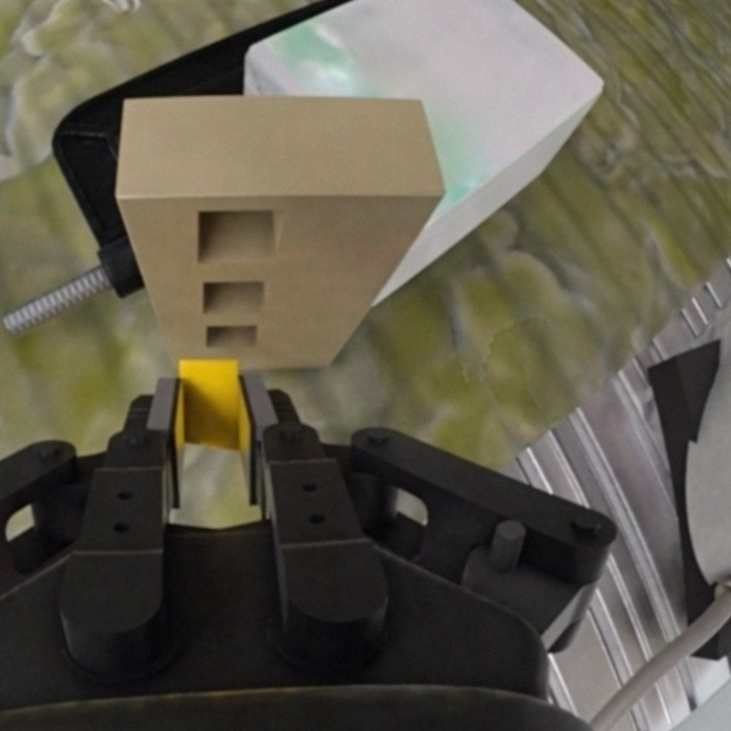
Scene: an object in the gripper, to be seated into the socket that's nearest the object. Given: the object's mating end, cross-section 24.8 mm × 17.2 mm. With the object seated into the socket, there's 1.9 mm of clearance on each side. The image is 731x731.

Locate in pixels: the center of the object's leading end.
(209, 365)
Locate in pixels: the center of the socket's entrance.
(234, 299)
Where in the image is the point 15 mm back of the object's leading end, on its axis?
(209, 413)
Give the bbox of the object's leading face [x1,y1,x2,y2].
[179, 359, 238, 370]
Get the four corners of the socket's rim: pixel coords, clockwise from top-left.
(199, 282), (271, 281), (264, 313), (202, 314)
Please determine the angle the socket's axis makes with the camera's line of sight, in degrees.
69.2
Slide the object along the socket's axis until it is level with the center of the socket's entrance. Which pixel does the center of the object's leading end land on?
(209, 304)
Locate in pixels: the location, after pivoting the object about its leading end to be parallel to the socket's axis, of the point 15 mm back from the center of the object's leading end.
(209, 412)
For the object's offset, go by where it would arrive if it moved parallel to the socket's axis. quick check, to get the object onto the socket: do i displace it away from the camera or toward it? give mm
toward the camera, 4.2 mm
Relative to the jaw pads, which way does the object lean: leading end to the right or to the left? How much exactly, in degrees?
2.2° right
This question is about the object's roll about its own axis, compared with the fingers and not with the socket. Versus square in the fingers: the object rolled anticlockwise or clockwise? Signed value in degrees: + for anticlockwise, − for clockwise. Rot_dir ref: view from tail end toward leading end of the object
0.9
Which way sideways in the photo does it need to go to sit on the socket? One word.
right
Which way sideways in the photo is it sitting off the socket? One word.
left
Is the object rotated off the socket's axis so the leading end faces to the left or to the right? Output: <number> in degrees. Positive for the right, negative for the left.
0.3
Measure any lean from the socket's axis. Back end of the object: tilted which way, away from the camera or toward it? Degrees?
Away from the camera, 6.4°
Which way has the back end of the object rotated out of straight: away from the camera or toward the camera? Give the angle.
Away from the camera, 6.4°
